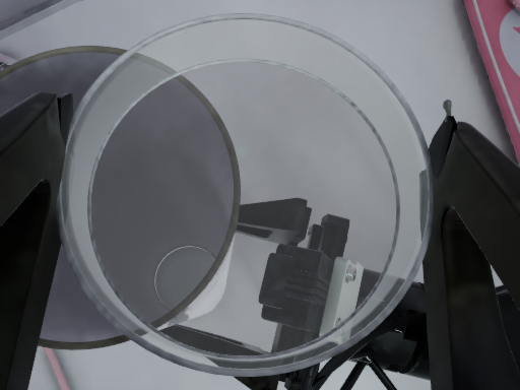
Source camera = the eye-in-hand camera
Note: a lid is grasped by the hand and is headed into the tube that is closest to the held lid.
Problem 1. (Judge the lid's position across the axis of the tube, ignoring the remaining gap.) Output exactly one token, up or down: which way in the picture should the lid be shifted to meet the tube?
up
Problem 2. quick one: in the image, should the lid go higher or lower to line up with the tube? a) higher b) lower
a
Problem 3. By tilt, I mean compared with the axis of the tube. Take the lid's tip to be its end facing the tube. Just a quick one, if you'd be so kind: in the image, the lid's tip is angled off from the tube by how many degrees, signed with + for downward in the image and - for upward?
+5°
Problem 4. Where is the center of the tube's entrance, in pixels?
(84,188)
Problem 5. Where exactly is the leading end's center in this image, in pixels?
(245,197)
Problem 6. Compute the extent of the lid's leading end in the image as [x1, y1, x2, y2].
[88, 60, 399, 360]
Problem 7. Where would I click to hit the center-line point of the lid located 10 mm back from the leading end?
(247,182)
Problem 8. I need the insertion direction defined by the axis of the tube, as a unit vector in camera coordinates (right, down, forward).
[-0.06, 0.20, 0.98]
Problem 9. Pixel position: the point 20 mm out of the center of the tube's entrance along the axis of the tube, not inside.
(56,164)
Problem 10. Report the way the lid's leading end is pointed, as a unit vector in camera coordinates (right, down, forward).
[-0.06, 0.28, 0.96]
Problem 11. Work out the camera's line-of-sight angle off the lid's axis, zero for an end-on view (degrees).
16
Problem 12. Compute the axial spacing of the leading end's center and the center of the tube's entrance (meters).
0.0081
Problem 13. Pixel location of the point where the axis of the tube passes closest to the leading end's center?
(74,179)
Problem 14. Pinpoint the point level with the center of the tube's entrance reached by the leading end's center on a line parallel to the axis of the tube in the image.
(244,205)
